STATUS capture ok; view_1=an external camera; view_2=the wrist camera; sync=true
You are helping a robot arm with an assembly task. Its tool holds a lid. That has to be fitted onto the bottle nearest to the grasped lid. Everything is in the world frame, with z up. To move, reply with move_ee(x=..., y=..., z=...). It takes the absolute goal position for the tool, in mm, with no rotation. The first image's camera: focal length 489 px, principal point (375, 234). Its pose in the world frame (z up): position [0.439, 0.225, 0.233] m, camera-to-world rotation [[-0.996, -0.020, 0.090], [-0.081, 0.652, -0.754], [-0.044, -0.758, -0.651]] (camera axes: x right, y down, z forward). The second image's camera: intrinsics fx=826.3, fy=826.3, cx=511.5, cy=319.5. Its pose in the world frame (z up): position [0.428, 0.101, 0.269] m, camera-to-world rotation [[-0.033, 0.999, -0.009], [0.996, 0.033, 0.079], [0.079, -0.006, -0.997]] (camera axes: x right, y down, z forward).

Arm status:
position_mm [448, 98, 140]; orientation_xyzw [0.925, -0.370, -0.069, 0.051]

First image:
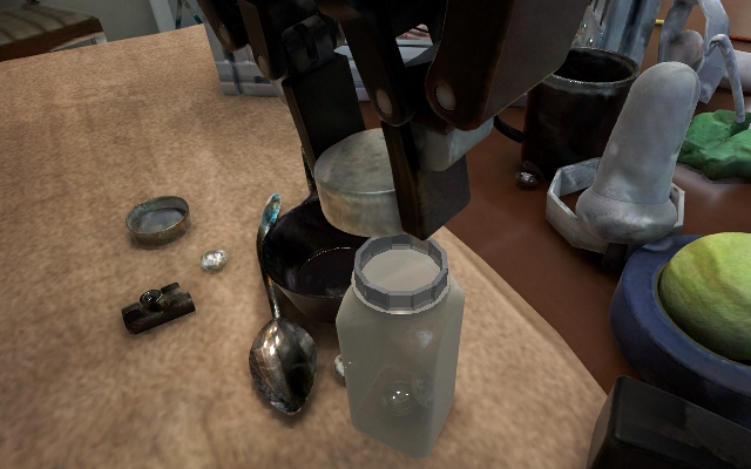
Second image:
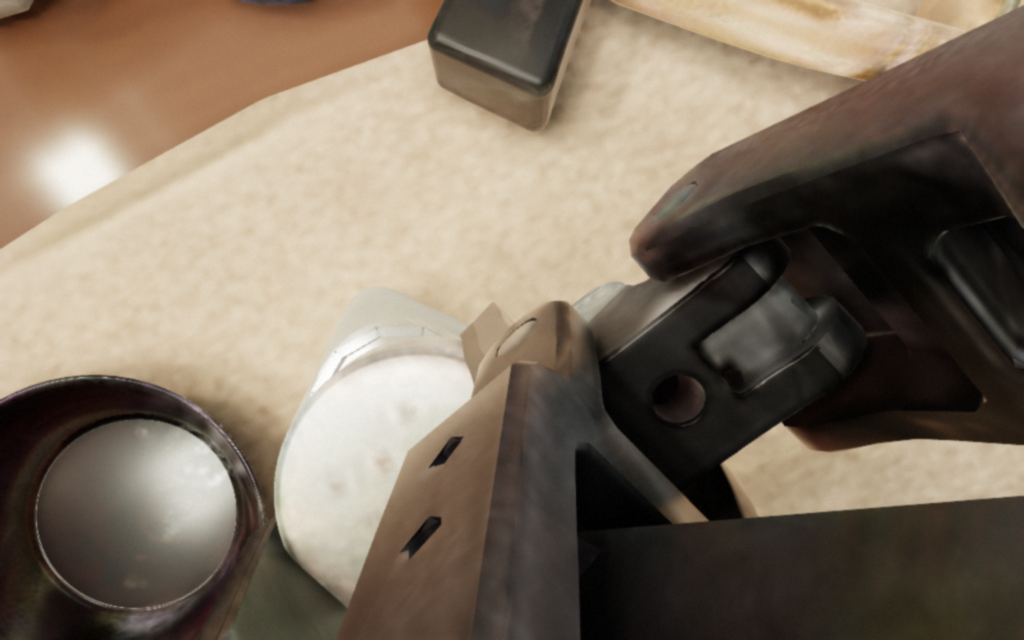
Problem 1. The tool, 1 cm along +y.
move_ee(x=448, y=108, z=140)
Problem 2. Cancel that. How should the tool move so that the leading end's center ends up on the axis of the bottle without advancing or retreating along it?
move_ee(x=444, y=92, z=140)
